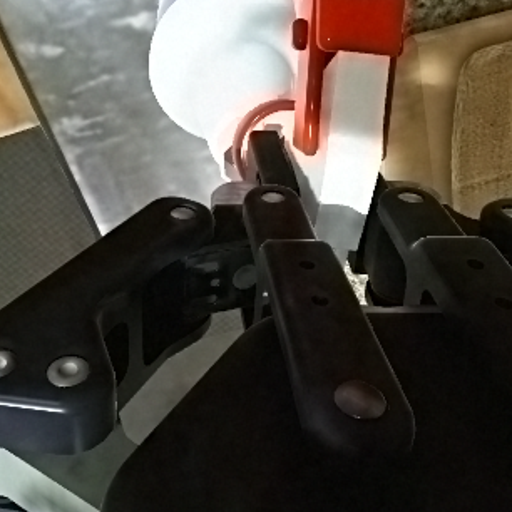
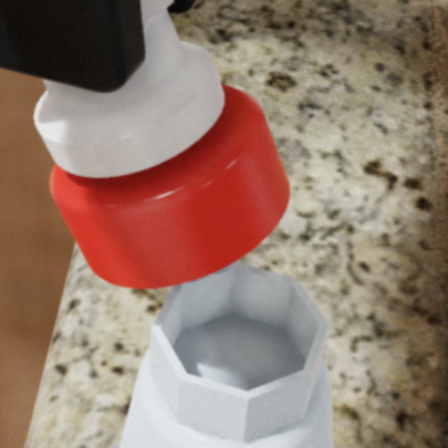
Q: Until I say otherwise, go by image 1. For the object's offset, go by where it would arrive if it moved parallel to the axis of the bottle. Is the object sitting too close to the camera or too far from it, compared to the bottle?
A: Too close

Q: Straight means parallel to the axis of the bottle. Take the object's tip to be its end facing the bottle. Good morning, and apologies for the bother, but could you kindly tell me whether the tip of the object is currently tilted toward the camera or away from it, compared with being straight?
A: Away

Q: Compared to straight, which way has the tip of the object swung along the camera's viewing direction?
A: Away from the camera

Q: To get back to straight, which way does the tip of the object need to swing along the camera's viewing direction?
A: Toward the camera

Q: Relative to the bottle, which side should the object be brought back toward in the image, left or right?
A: Left

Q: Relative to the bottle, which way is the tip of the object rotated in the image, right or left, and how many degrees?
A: Left, 5.8 degrees

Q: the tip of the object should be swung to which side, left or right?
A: right
